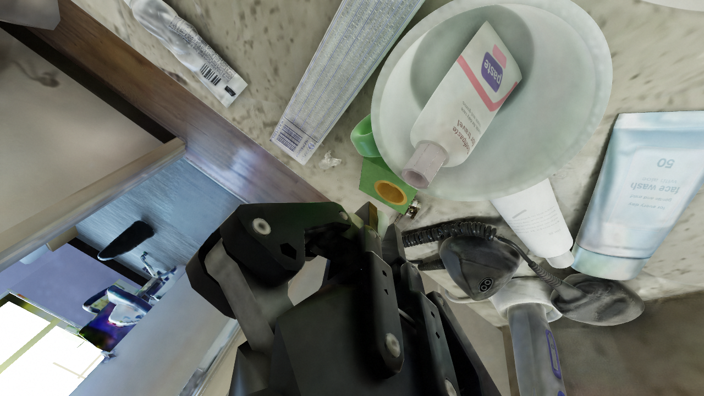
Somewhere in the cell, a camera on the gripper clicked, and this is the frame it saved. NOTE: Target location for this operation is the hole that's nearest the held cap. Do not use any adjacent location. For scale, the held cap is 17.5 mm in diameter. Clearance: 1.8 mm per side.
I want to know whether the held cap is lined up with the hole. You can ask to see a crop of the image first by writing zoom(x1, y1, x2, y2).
zoom(320, 150, 420, 250)
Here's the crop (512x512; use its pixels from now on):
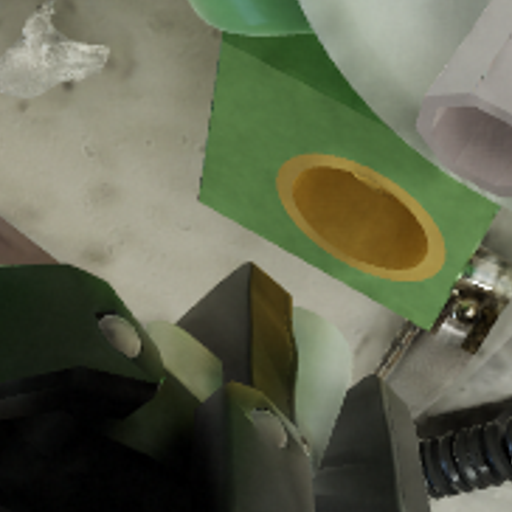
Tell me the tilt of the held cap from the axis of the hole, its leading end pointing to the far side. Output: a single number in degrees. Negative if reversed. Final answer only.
29
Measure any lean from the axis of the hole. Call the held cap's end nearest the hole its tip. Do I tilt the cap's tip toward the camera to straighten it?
Yes.
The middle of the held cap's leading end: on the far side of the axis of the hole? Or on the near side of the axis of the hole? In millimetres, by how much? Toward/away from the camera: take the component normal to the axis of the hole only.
0.3 mm to the near side
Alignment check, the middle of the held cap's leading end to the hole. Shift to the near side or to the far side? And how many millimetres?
0.3 mm to the far side
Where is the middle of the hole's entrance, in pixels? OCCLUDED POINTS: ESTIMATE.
[358, 219]
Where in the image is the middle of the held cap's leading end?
[287, 355]
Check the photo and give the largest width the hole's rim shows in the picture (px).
152
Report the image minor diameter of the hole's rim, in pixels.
76
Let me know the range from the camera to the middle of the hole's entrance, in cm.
18.2 cm
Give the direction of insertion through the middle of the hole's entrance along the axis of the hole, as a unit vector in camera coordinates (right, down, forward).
[0.53, -0.74, 0.42]
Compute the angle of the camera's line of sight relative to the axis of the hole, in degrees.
60
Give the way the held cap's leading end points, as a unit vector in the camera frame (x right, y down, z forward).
[0.25, -0.53, 0.81]
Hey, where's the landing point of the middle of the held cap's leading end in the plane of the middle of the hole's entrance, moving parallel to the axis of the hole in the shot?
[369, 225]
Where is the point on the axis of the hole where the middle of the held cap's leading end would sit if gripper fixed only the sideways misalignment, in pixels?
[275, 349]
